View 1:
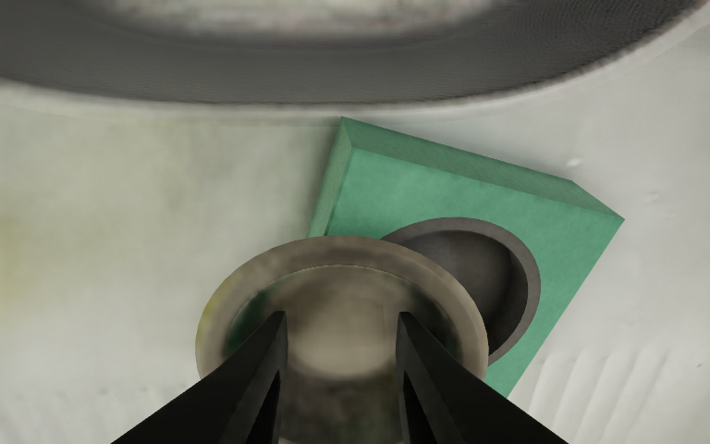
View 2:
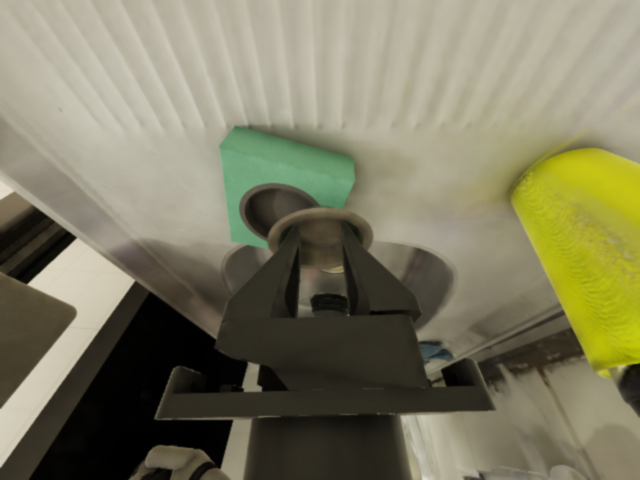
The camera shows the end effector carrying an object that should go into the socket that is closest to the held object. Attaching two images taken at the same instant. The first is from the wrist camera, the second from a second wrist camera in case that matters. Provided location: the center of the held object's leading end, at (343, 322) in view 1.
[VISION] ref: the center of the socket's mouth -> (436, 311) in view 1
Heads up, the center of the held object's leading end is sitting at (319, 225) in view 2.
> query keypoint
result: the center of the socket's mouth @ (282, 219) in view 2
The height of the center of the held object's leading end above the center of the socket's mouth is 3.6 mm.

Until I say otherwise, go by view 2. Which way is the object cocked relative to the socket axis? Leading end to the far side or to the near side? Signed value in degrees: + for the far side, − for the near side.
-3
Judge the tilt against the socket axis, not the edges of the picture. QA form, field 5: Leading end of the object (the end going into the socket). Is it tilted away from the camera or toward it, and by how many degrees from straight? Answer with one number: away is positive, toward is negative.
-3°
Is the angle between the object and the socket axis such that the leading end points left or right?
left
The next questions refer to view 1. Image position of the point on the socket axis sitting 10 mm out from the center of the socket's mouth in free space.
(446, 336)
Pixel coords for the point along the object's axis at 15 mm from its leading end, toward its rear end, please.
(342, 361)
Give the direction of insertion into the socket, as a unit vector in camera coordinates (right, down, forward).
[-0.12, -0.48, 0.87]
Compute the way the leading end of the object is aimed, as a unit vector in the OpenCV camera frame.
[0.00, -0.41, 0.91]
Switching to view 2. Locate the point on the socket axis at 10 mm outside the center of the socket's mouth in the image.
(279, 229)
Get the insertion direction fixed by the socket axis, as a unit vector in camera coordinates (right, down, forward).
[0.08, -0.76, 0.65]
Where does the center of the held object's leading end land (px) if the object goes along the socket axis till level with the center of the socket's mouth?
(320, 221)
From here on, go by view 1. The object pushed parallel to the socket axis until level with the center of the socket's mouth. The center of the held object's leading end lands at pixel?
(342, 314)
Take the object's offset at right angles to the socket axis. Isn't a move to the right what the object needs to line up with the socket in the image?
Yes
